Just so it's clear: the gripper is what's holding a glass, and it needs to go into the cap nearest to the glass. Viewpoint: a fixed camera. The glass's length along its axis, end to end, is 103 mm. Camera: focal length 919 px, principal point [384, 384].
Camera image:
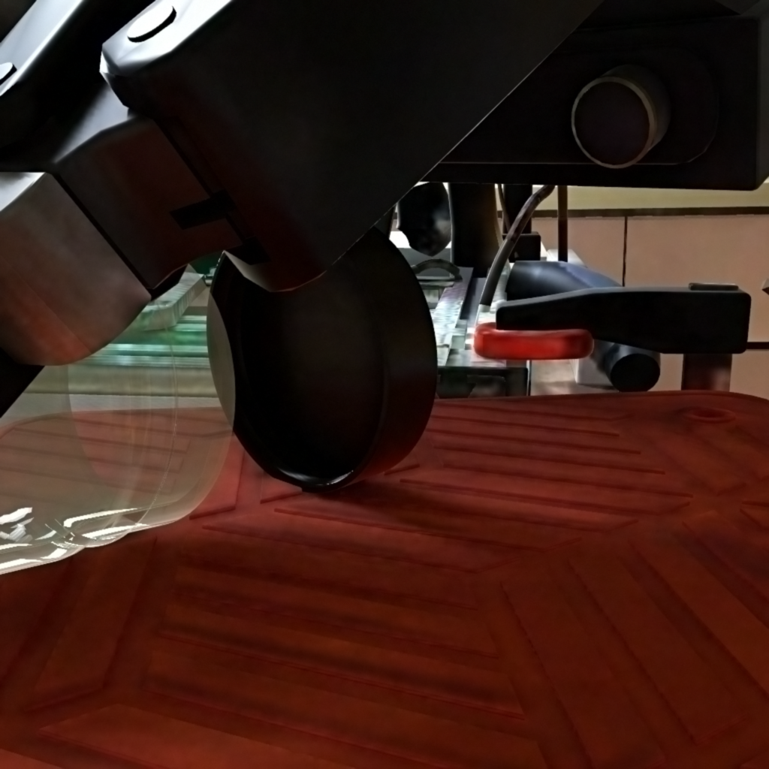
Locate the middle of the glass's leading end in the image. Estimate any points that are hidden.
[139, 384]

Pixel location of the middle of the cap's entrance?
[288, 356]

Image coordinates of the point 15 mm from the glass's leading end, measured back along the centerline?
[52, 390]

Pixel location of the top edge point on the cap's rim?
[260, 223]

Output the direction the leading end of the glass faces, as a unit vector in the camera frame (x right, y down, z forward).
[0.62, -0.06, 0.78]

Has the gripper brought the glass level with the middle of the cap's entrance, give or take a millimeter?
No

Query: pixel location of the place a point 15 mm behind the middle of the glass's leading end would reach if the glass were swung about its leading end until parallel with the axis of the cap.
[47, 402]

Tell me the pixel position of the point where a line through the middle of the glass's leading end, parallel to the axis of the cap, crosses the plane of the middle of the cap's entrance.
[287, 353]

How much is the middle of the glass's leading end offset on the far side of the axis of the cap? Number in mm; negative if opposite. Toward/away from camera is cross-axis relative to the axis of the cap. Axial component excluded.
-0.1

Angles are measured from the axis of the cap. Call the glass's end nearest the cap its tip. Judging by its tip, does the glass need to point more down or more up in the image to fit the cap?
up

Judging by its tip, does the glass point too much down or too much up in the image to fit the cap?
down

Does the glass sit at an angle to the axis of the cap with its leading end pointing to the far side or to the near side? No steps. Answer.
Far side

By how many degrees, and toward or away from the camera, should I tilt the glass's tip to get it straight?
7 degrees, toward the camera.

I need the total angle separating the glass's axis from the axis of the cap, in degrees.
10 deg
